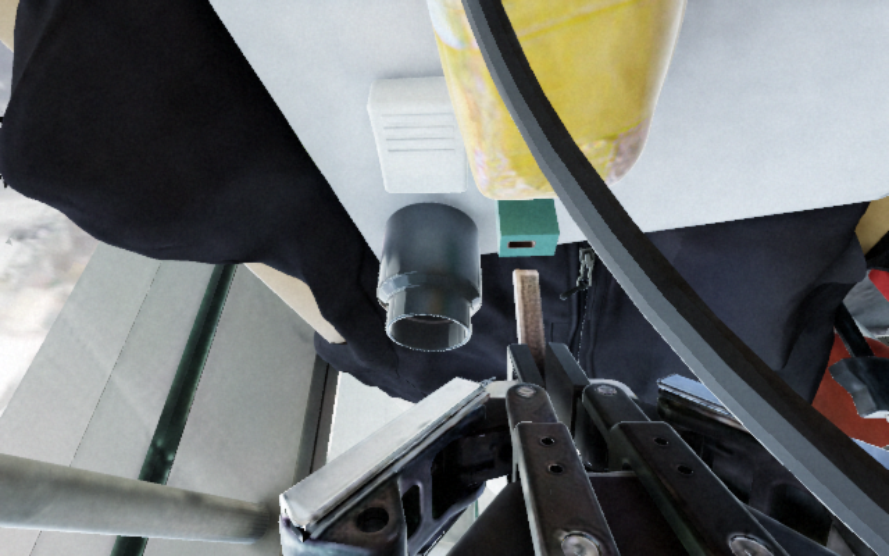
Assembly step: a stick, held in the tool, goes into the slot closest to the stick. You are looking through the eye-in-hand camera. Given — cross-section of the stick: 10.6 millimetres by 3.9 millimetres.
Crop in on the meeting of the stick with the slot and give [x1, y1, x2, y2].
[450, 200, 600, 350]
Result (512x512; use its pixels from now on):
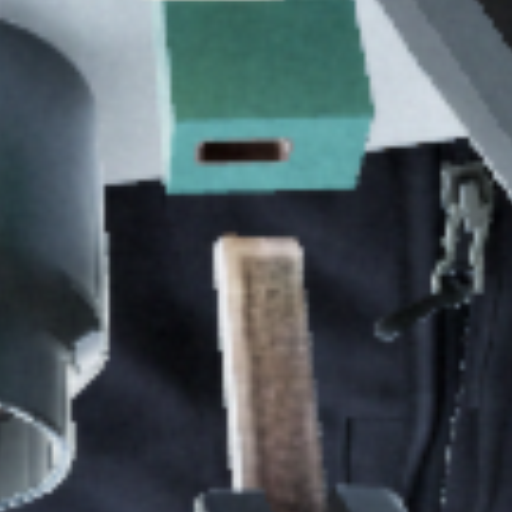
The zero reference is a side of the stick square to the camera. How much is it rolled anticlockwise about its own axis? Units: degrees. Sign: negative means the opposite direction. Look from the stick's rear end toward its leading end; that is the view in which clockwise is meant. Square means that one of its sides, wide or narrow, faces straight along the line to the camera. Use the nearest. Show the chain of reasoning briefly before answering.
Across its leading end, its midline runs from (215, 240) to (296, 242)
Square to the camera, that would run from (214, 244) to (298, 237)
So it's rolled about 16° clockwise
So: -16
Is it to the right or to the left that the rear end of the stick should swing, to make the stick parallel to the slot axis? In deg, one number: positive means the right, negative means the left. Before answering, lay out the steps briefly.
Leading end at (256, 241)
30 mm back along its center line: (276, 468)
If it were straight, that would be at (281, 453)
The difference has a component of 6.6 px to the left
At about 8.61 px/mm, that's 6.6 / 8.61 = 0.8 mm
Its rear end leans asin(0.8 / 30) = 2° that way, so its leading end points to the right
So: 2
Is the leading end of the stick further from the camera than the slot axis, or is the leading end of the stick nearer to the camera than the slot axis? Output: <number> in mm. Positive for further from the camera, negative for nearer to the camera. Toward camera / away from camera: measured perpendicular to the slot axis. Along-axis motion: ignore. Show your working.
Leading end at (256, 241), slot at (243, 151)
Gap along the axis ≈ 15.9 mm
Pushed straight in, it lands at (244, 143)
Its miss has a component of 8.5 px nearer to the camera
Scale that way ≈ 4.52 px/mm
Offset = 8.5 / 4.52 = 1.9 mm
So: -1.9
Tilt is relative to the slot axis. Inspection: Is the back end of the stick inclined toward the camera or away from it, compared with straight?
The back end is inclined 9° away from the camera.
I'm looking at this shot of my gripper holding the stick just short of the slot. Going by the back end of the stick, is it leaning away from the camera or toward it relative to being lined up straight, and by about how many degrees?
Away from the camera, 9°
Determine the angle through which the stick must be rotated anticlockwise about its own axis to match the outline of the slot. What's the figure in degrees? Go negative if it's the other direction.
7
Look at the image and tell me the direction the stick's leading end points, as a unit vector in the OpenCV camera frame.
[-0.01, -0.91, 0.41]
